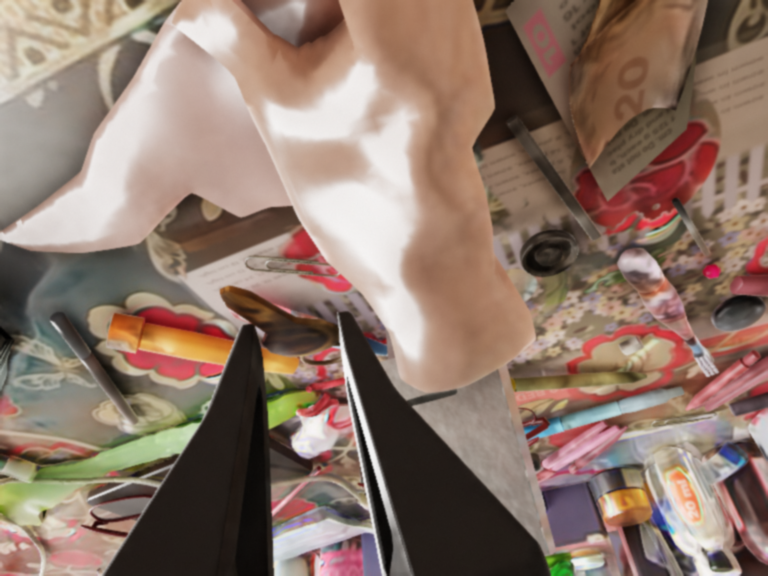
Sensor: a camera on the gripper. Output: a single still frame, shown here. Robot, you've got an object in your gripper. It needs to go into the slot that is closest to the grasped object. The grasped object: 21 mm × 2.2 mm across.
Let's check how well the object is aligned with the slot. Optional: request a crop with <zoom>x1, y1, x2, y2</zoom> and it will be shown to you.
<zoom>150, 130, 530, 510</zoom>
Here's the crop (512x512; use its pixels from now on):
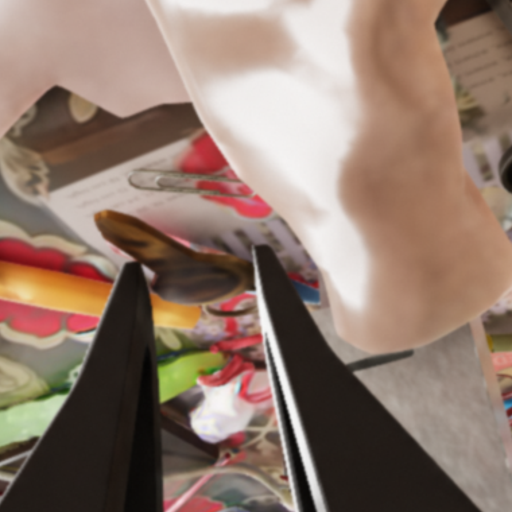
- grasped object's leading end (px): (253, 311)
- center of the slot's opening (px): (378, 360)
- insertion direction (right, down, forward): [0.35, 0.39, 0.85]
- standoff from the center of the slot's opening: 66.3 mm
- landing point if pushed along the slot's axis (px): (347, 370)
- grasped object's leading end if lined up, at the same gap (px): (295, 295)
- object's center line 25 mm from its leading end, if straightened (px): (198, 275)
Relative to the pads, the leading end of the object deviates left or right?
right
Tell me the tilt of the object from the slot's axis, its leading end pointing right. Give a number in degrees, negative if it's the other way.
0.7
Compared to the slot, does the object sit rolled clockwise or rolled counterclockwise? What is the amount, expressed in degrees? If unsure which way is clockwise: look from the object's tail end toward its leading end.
counterclockwise, 1.2°
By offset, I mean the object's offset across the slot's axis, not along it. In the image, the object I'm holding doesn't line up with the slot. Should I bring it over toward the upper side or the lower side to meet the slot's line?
upper
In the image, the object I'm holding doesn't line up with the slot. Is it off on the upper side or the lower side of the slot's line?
lower
